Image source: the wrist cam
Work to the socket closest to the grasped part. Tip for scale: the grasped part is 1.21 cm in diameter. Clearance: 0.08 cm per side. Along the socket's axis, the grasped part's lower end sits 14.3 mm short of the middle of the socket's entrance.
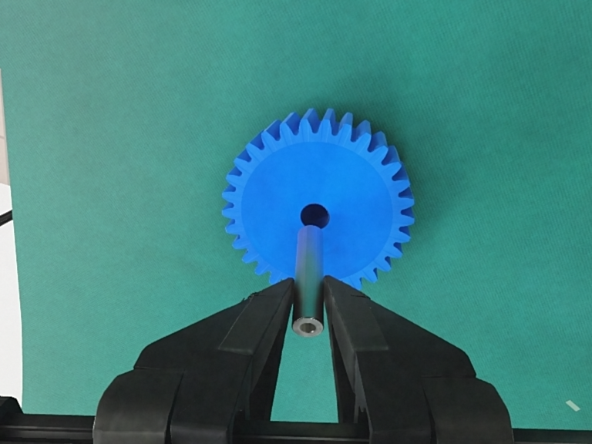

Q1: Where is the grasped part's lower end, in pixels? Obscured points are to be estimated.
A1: [310, 234]
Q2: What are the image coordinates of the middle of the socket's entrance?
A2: [314, 217]
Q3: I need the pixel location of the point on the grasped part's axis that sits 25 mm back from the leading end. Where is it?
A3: [309, 272]
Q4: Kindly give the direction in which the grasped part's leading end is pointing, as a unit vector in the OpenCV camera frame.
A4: [0.05, -0.62, 0.78]
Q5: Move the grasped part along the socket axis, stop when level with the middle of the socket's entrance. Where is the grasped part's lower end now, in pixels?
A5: [313, 222]
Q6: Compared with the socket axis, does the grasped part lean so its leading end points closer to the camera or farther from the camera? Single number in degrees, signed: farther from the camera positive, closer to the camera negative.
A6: -13
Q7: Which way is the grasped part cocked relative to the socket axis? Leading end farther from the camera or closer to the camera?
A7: Closer
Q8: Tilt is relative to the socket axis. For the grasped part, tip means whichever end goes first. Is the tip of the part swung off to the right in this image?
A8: No.
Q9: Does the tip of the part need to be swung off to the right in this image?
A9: Yes.
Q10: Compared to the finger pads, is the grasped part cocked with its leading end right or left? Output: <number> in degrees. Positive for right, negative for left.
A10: 0
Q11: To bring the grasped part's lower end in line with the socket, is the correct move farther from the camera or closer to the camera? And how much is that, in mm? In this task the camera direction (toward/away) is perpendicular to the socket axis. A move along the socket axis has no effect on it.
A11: 2.9 mm closer
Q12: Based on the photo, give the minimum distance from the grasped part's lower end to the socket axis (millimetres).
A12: 2.9
